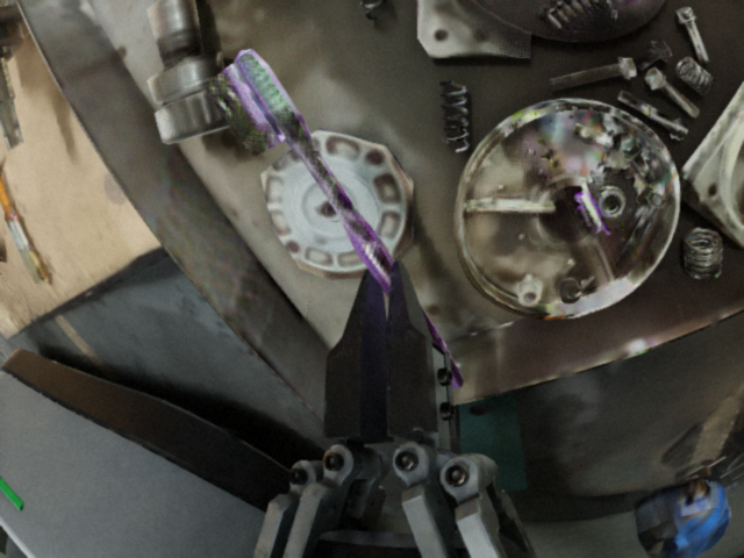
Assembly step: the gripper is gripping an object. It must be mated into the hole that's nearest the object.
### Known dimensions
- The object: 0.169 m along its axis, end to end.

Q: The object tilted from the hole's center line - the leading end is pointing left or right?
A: Right
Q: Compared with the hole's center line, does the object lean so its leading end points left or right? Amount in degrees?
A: Right, 7 degrees
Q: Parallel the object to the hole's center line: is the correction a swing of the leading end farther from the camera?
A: No
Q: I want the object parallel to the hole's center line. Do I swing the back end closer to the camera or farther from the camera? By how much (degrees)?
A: Farther, 7 degrees
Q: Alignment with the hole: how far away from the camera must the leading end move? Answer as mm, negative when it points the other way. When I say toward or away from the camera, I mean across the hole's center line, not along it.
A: -1.1
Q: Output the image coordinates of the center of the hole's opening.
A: (479, 409)
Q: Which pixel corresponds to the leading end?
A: (458, 386)
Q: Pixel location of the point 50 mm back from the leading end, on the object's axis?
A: (421, 329)
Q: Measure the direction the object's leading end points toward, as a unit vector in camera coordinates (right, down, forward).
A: [0.47, 0.68, 0.56]
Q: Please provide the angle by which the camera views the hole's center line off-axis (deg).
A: 36 degrees
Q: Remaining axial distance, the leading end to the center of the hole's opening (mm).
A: 23.4 mm
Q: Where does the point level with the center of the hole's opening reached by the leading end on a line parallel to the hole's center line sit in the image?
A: (467, 412)
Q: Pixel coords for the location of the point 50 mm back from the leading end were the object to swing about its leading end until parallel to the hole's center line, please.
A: (431, 314)
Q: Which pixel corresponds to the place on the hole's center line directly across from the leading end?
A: (471, 384)
